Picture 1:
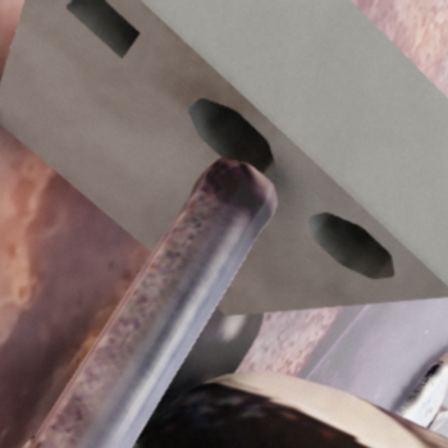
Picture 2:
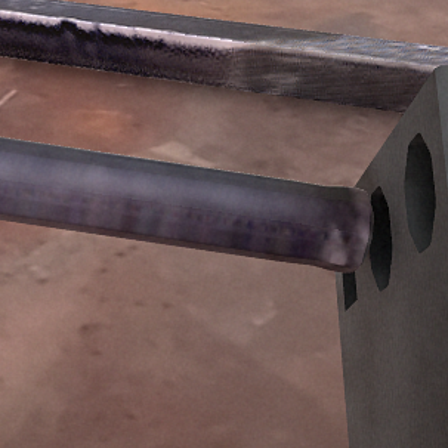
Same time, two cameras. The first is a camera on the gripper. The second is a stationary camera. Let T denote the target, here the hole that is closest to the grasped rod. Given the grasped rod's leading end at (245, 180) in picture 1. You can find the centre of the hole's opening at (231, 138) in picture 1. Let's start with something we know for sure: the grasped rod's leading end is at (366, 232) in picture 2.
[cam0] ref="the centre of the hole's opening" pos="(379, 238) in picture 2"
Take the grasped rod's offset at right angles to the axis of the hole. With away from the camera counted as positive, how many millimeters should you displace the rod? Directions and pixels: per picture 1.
-1.3 mm
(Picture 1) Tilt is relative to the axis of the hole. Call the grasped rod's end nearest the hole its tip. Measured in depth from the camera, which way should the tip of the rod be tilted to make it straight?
Toward the camera
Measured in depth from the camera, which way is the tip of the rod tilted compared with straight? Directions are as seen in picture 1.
Away from the camera
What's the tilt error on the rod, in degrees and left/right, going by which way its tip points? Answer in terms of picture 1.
5° left
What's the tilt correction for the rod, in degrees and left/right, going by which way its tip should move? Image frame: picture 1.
5° right
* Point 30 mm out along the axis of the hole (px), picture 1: (112, 293)
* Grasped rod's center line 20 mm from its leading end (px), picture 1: (181, 284)
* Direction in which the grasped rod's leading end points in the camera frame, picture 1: [0.50, -0.82, 0.27]
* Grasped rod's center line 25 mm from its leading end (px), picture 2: (201, 208)
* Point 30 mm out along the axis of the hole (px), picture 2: (185, 243)
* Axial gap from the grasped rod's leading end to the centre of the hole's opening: 3.2 mm
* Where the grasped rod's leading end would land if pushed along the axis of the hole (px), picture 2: (387, 232)
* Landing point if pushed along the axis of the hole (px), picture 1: (257, 163)
